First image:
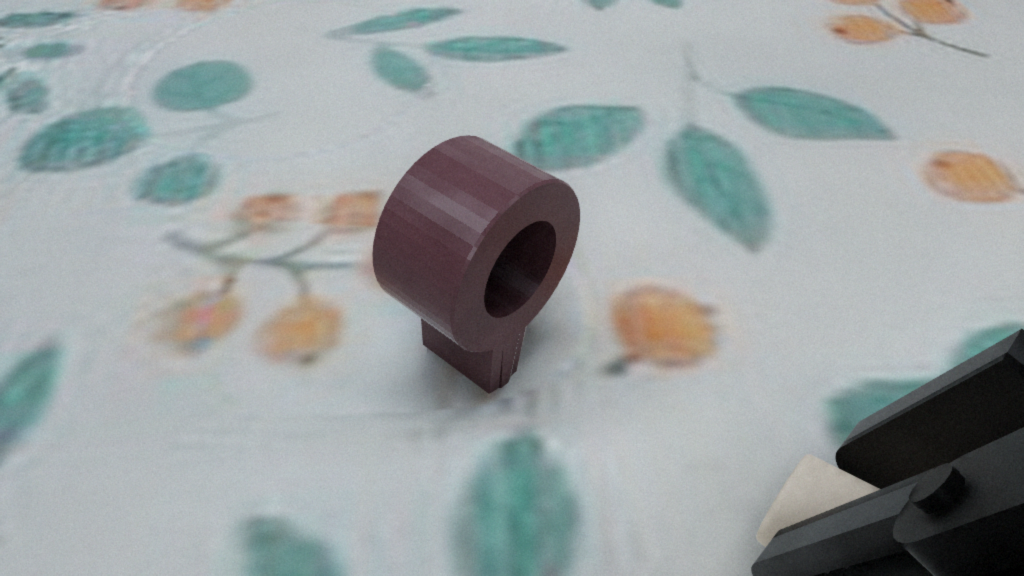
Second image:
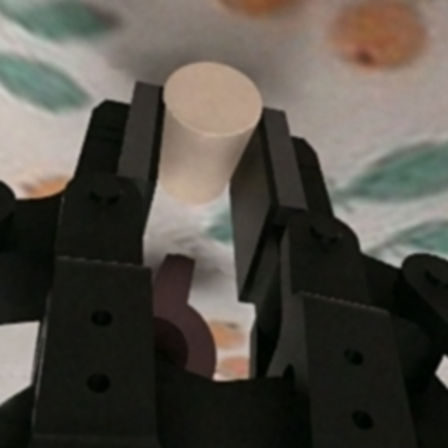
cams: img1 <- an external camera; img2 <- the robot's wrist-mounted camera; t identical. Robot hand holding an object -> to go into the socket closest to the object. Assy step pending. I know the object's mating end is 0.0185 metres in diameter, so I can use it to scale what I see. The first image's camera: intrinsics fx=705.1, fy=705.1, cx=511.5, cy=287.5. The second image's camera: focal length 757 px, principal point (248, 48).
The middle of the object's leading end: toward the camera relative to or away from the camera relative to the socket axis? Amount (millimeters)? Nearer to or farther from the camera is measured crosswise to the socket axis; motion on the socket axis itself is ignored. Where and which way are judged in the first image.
10.9 mm away

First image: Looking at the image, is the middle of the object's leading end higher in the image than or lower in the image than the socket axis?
lower

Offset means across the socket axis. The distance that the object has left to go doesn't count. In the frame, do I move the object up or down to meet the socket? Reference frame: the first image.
up

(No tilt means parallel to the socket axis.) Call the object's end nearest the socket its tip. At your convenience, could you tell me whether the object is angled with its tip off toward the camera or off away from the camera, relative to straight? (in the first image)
Away

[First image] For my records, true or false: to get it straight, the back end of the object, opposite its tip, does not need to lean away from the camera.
False

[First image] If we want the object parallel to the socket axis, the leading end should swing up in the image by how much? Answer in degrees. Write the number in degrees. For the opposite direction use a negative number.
1

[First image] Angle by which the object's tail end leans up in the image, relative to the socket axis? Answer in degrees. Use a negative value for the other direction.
1
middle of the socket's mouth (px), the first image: (521, 270)
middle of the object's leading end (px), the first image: (781, 495)
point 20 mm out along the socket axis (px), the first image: (612, 326)
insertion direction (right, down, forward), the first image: [-0.75, -0.48, 0.45]
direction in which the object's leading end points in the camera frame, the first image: [-0.75, -0.45, 0.49]
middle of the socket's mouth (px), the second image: (150, 351)
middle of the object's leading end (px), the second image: (192, 176)
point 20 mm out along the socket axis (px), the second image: (161, 310)
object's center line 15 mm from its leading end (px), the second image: (203, 133)
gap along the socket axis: 54.6 mm
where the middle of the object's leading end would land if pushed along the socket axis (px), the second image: (159, 303)
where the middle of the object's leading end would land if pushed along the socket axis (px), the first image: (519, 321)
